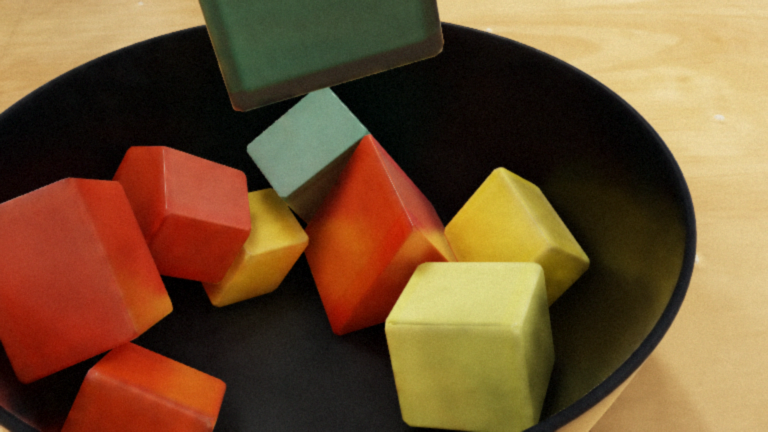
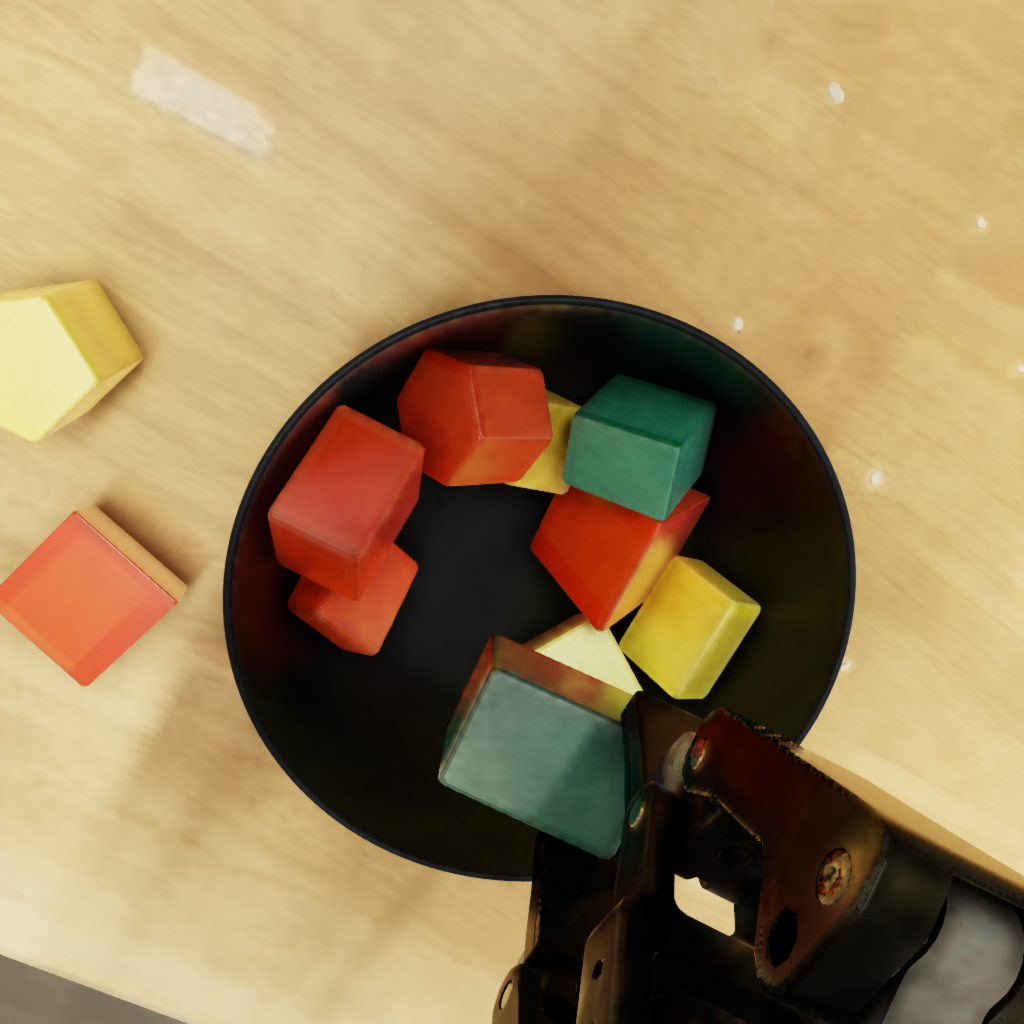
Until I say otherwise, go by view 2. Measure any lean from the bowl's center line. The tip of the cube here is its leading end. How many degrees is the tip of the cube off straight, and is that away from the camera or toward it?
14°, away from the camera
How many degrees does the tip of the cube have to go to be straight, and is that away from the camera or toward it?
14°, toward the camera
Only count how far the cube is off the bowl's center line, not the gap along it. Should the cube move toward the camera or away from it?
toward
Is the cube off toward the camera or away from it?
away
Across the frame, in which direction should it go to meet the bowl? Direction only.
right
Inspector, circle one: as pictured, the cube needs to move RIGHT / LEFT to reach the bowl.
Right
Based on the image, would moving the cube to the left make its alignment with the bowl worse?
Yes
